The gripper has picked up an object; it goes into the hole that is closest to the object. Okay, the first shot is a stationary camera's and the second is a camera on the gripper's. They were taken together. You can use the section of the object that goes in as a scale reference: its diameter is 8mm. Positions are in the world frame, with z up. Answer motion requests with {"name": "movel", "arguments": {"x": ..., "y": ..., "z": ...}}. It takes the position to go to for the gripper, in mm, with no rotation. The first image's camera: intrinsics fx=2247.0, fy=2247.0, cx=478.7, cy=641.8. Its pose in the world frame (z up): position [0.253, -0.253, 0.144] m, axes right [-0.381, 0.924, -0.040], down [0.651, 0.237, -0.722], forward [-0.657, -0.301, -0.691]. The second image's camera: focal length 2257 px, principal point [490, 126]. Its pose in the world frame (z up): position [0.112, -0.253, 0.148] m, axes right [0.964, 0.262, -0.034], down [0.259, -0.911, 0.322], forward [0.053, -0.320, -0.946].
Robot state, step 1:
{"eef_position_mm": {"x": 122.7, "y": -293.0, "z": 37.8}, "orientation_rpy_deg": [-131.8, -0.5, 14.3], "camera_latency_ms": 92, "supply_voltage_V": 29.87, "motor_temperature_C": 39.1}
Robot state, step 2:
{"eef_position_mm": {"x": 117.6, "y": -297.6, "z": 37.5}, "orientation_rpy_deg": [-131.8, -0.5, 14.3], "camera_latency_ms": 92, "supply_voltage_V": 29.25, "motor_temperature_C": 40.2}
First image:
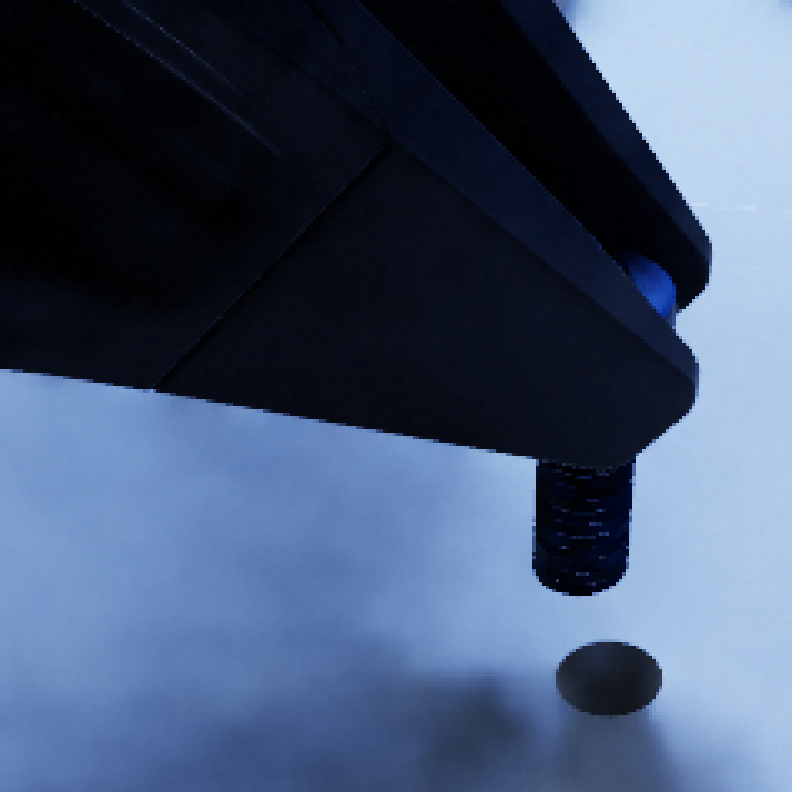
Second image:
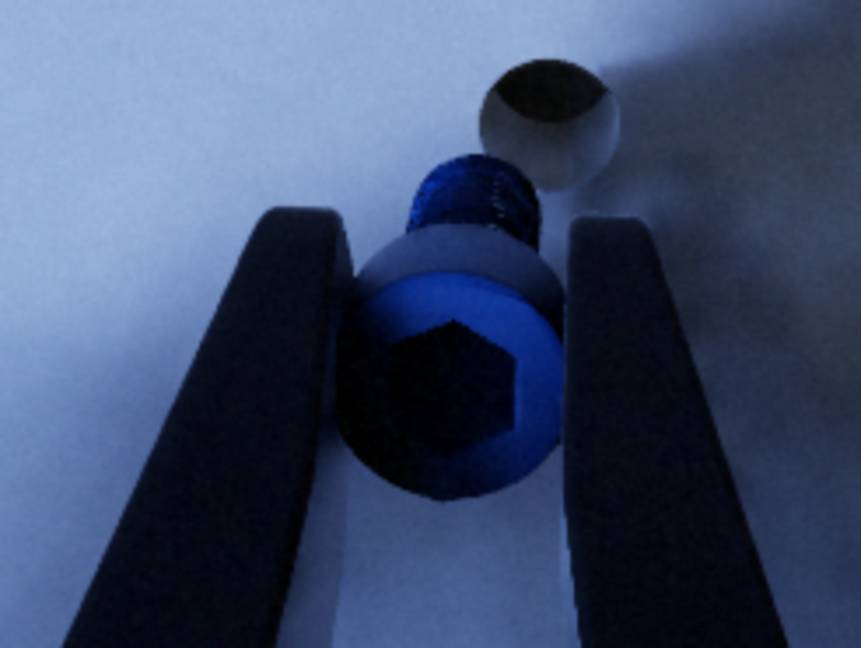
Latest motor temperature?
40.2 C
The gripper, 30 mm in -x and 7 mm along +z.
{"name": "movel", "arguments": {"x": 87.6, "y": -297.6, "z": 44.5}}
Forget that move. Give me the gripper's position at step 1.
{"x": 122.7, "y": -293.0, "z": 37.8}
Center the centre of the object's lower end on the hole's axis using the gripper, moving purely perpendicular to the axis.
{"name": "movel", "arguments": {"x": 121.1, "y": -293.7, "z": 37.5}}
